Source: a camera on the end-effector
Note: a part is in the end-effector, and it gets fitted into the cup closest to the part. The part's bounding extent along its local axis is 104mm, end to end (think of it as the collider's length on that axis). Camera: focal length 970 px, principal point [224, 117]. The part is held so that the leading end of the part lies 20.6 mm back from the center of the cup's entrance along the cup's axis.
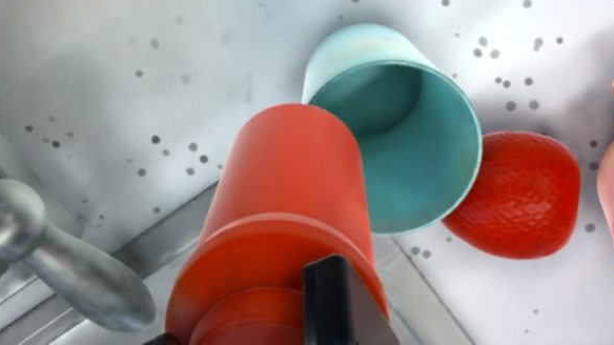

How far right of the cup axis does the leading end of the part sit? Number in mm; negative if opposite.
-22.7
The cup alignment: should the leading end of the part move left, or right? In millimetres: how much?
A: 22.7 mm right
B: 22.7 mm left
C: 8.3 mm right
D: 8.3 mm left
A
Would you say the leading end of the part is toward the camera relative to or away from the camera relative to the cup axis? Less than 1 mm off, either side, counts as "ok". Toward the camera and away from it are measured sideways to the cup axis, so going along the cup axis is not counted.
Toward
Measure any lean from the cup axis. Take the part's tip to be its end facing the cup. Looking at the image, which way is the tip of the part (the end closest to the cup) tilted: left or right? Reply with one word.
right
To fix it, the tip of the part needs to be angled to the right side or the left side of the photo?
It needs to be angled to the left side.
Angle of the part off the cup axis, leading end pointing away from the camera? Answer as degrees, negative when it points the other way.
-2
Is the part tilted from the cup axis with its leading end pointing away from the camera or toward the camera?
Toward
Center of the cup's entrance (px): [387, 151]
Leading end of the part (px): [295, 163]
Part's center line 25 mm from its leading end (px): [290, 208]
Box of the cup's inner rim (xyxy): [299, 65, 478, 232]
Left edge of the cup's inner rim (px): [299, 167]
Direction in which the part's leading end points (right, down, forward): [0.11, -0.34, 0.93]
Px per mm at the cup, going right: 3.9
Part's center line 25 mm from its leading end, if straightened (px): [297, 204]
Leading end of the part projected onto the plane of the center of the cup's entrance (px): [293, 135]
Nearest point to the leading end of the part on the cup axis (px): [397, 180]
